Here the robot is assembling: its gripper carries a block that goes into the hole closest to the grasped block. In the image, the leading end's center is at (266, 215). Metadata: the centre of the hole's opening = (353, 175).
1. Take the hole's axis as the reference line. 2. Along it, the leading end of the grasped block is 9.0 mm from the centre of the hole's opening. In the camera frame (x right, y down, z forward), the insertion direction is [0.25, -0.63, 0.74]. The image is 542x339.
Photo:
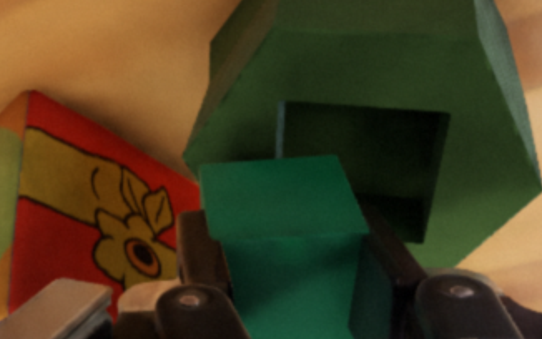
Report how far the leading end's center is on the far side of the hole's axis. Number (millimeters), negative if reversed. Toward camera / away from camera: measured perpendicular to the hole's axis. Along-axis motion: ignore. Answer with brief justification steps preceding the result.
Leading end at (266, 215), hole at (353, 175)
Gap along the axis ≈ 9.0 mm
Pushed straight in, it lands at (271, 192)
Its miss has a component of 28.3 px away from the camera
Scale that way ≈ 3.63 px/mm
Offset = 28.3 / 3.63 = 7.8 mm
Final answer: 7.8
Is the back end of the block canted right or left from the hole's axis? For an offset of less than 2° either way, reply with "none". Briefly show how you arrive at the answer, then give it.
Leading end at (266, 215)
20 mm back along its center line: (280, 270)
If it were straight, that would be at (253, 275)
The difference has a component of 26.2 px right
At about 4.99 px/mm, that's 26.2 / 4.99 = 5.3 mm
Its back end leans asin(5.3 / 20) = 15° that way, so its leading end points left
Final answer: Right
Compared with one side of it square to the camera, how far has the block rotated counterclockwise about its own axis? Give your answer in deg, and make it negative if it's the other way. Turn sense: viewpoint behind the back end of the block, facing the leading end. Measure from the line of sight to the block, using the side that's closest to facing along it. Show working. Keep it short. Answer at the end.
Across its leading end, its midline runs from (200, 220) to (332, 211)
Square to the camera, that would run from (202, 232) to (331, 198)
So it's rolled about 13° clockwise
Final answer: -13
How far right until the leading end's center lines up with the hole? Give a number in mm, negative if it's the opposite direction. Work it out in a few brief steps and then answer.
Leading end at (266, 215), hole at (353, 175)
Gap along the axis ≈ 9.0 mm
Pushed straight in, it lands at (271, 192)
Its miss has a component of 78.7 px left
Scale that way ≈ 4.53 px/mm
Offset = 78.7 / 4.53 = 17.4 mm
Final answer: 17.4
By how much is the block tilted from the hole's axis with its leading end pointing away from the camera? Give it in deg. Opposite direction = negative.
5
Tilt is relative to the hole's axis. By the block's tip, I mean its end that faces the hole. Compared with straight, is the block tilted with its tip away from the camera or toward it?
It's tilted with its tip away from the camera.
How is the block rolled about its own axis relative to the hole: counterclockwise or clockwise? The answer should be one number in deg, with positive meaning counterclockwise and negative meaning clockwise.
1
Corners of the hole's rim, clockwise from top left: (278, 99), (451, 112), (423, 244), (271, 227)
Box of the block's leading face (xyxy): [198, 153, 336, 272]
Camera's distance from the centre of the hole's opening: 18.7 cm
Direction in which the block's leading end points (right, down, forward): [-0.02, -0.58, 0.82]
